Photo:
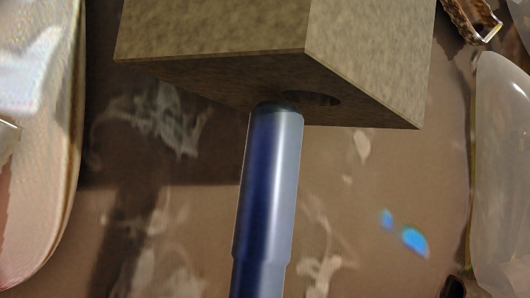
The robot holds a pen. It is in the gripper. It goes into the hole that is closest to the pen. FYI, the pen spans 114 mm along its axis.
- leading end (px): (278, 106)
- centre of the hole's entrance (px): (309, 98)
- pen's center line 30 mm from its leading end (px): (262, 237)
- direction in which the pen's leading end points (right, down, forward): [0.12, -0.96, 0.23]
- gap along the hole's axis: 3.1 mm
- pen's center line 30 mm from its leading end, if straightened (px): (259, 236)
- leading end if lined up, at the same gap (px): (308, 111)
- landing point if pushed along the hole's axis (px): (280, 94)
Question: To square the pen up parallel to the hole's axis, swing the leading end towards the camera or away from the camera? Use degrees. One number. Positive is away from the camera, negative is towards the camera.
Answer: -6
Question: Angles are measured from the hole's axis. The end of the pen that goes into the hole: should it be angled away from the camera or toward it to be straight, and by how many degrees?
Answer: Toward the camera, 6°
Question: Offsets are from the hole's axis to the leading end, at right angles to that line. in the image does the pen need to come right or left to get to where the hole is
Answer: right
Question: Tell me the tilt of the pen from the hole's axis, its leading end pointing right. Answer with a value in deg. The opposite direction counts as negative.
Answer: -2
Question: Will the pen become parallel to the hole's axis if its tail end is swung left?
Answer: yes
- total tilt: 6°
